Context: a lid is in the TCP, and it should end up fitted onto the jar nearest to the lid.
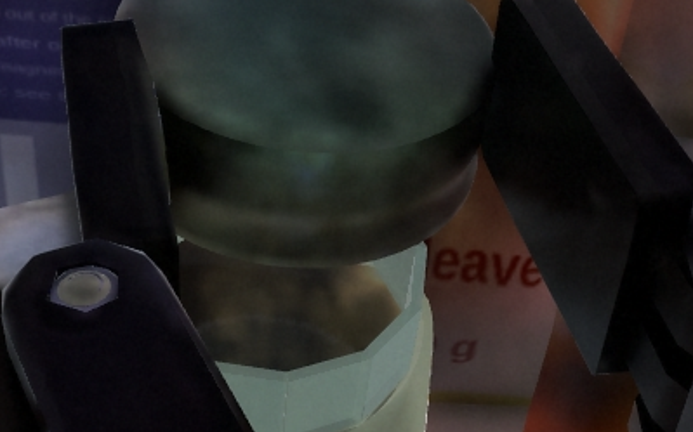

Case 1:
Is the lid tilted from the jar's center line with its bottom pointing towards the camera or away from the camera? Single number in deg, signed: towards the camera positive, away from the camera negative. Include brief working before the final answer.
Bottom at (293, 141)
10 mm back along its center line: (301, 71)
If it were straight, that would be at (299, 74)
The difference has a component of 2.8 px away from the camera
At about 5.24 px/mm, that's 2.8 / 5.24 = 0.5 mm
Its rear end leans asin(0.5 / 10) = 3° that way, so its bottom points towards the camera
Final answer: 3
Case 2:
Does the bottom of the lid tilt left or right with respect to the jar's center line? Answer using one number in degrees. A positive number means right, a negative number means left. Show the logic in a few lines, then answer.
Bottom at (293, 141)
10 mm back along its center line: (301, 71)
If it were straight, that would be at (299, 74)
The difference has a component of 2.1 px right
At about 8.69 px/mm, that's 2.1 / 8.69 = 0.2 mm
Its rear end leans asin(0.2 / 10) = 1° that way, so its bottom points left
Final answer: -1
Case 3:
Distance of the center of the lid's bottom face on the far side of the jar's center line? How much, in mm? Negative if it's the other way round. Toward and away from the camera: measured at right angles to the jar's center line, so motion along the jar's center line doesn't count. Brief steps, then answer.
Bottom at (293, 141), jar at (268, 254)
Gap along the axis ≈ 10.3 mm
Pushed straight on, it lands at (288, 203)
Its miss has a component of 52.0 px away from the camera
Scale that way ≈ 5.62 px/mm
Offset = 52.0 / 5.62 = 9.3 mm
Final answer: 9.3
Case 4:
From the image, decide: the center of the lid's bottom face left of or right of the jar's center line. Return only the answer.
right
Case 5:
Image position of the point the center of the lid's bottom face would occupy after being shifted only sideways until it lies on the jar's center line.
(272, 191)
